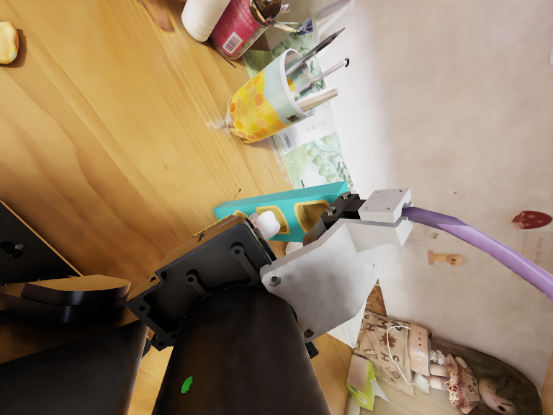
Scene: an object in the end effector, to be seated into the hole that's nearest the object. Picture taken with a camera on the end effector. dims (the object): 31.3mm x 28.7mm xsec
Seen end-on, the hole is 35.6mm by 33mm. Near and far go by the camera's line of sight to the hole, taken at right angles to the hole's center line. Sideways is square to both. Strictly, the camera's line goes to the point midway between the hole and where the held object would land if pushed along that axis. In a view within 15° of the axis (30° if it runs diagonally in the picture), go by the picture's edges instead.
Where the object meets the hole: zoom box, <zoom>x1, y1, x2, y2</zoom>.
<zoom>220, 160, 320, 260</zoom>
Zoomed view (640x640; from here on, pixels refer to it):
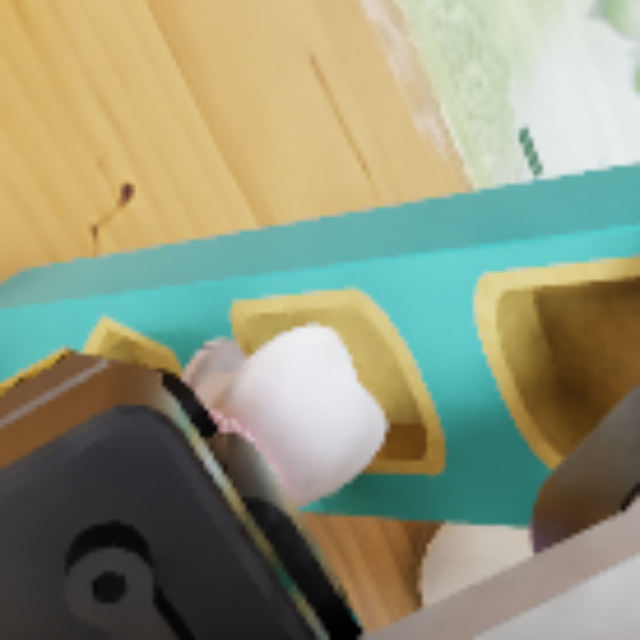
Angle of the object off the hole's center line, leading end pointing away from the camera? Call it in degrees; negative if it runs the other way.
-5
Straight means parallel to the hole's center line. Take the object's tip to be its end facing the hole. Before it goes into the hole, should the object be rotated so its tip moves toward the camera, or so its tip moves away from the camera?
It should be rotated so its tip moves away from the camera.
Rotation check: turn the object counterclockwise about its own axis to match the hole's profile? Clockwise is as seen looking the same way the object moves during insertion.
No
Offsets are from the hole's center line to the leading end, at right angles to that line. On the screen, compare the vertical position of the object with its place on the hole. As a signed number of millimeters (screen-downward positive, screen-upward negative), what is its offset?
-4.1 mm
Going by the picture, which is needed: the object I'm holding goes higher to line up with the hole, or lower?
lower
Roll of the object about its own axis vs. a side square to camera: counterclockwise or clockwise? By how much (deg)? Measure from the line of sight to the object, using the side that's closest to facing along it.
Clockwise, 24°
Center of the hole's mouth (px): (334, 386)
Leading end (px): (308, 380)
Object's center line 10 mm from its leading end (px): (273, 414)
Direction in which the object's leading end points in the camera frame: [0.58, -0.55, 0.60]
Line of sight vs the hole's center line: 52°
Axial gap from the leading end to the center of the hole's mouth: 4.8 mm
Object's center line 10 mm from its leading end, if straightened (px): (274, 412)
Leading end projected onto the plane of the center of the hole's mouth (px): (323, 366)
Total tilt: 5°
